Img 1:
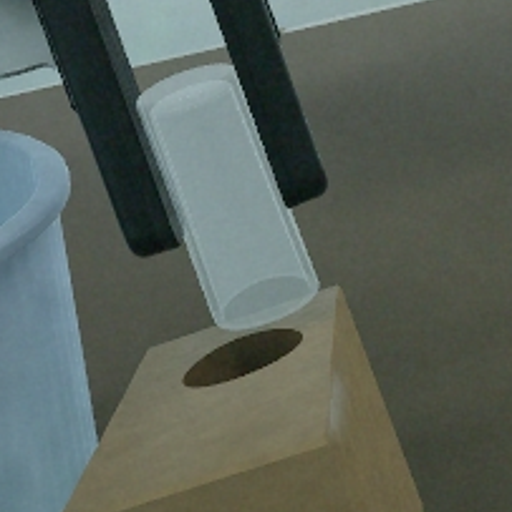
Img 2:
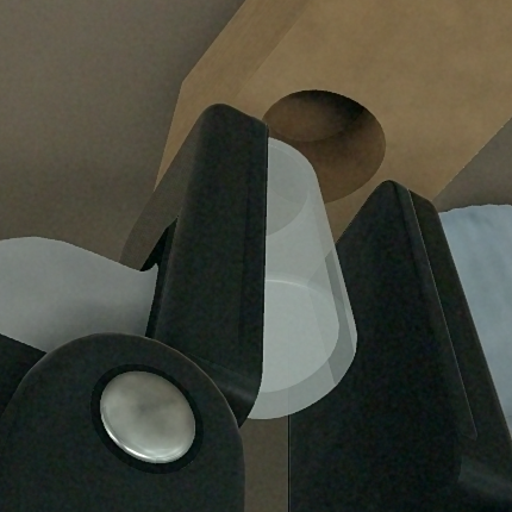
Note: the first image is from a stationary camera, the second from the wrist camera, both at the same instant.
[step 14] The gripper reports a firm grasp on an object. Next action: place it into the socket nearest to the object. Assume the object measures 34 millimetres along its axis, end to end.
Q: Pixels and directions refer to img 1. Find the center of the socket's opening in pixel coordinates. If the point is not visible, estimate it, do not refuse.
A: [242, 356]
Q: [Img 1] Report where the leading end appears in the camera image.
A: [266, 300]
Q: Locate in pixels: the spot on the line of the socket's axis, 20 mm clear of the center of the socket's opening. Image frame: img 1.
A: [190, 223]
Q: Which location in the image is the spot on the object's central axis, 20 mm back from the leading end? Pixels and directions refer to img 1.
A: [219, 177]
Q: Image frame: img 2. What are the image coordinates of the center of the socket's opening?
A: [318, 148]
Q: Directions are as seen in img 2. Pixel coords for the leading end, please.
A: [256, 191]
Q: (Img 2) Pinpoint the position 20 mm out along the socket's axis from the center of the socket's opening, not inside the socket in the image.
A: [328, 238]
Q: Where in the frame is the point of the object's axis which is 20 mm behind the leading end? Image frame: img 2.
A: [264, 267]
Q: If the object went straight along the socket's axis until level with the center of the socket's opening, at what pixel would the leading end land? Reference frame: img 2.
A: [256, 173]
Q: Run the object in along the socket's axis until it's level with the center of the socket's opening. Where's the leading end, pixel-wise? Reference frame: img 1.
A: [276, 327]
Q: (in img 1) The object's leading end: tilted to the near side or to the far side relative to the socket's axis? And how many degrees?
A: Far side, 10 deg
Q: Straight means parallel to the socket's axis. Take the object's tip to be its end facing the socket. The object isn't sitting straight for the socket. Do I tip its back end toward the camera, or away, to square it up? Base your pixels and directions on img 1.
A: Away
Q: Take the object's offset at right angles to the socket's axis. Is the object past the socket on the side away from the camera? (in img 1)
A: Yes
